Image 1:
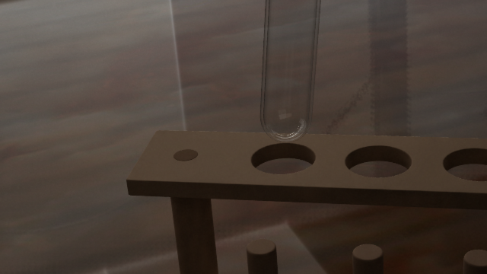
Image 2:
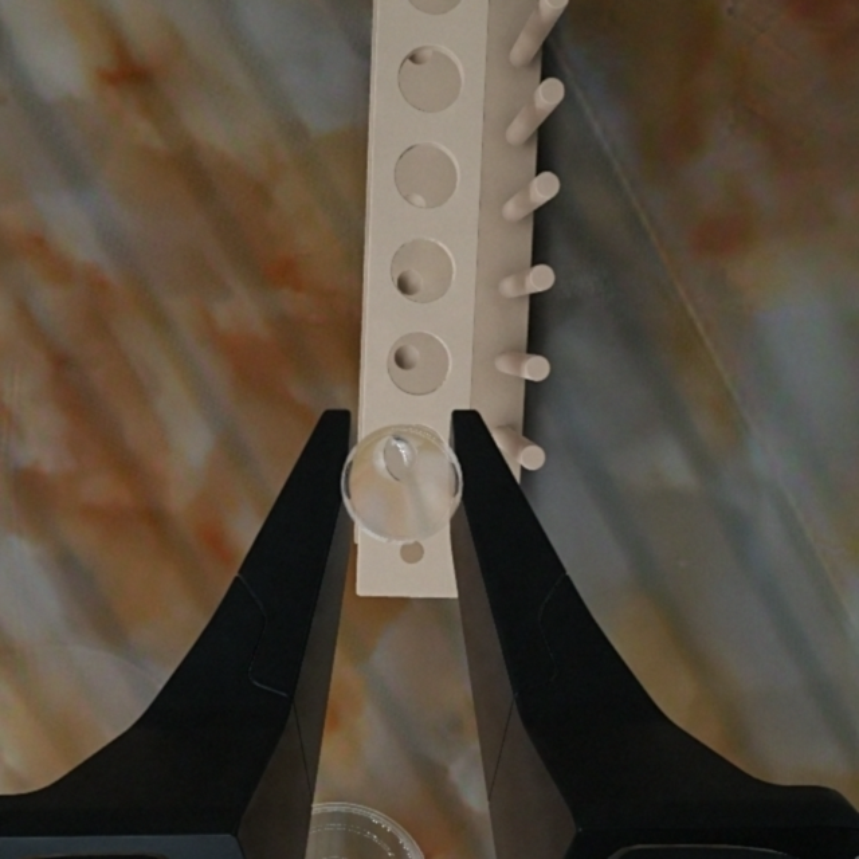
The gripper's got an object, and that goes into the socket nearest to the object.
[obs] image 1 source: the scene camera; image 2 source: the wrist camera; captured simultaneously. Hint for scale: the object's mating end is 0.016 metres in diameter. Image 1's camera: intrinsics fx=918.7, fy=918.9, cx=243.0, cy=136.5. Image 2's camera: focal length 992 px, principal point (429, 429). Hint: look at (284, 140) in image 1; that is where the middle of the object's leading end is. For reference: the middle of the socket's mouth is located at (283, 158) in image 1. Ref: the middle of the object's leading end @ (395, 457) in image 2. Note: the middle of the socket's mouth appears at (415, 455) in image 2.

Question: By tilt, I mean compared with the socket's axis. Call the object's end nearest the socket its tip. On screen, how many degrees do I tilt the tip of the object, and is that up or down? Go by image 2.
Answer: 6°, up
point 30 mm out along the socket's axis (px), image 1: (277, 67)
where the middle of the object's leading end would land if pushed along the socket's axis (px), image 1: (285, 148)
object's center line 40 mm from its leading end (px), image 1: (292, 16)
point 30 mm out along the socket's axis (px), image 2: (422, 468)
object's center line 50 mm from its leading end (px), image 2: (396, 461)
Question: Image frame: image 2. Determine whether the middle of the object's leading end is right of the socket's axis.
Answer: no
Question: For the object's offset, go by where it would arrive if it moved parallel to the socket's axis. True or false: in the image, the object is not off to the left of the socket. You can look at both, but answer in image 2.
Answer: False
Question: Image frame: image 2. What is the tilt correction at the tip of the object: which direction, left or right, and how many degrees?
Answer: Left, 2°
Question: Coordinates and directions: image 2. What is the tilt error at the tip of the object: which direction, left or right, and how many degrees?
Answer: Right, 2°
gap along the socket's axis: 2.8 mm
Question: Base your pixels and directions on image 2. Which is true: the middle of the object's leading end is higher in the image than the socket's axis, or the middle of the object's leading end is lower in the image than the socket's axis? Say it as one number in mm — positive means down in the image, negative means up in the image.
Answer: 0.2
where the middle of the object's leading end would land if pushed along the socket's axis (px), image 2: (394, 456)
